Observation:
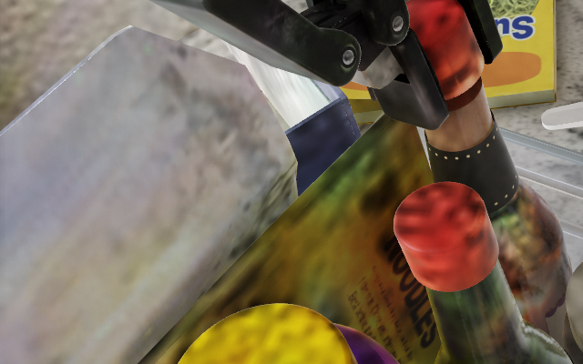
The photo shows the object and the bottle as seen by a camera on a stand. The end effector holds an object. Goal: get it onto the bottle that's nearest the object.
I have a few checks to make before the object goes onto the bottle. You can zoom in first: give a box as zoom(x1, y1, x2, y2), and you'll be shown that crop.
zoom(370, 0, 500, 130)
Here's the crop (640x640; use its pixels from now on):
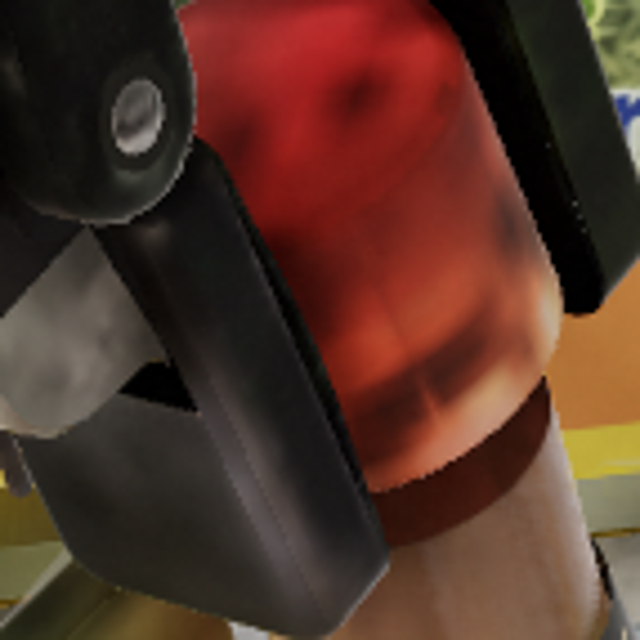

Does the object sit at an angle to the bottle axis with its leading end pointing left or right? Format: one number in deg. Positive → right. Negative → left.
4

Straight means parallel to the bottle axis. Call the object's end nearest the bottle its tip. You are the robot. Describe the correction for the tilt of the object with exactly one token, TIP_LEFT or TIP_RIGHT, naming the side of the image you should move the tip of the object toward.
TIP_LEFT

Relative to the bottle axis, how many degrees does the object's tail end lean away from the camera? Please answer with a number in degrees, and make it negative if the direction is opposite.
1
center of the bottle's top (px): [381, 431]
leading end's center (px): [358, 354]
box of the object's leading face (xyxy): [161, 209, 562, 505]
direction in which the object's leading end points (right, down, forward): [0.38, 0.64, 0.67]
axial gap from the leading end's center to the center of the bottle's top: 6 mm
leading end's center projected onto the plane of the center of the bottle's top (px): [380, 428]
